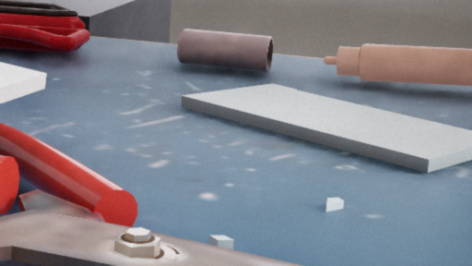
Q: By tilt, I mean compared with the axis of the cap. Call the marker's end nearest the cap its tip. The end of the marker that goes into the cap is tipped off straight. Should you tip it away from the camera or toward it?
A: toward

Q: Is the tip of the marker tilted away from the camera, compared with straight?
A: Yes

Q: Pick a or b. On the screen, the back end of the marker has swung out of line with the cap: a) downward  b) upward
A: b
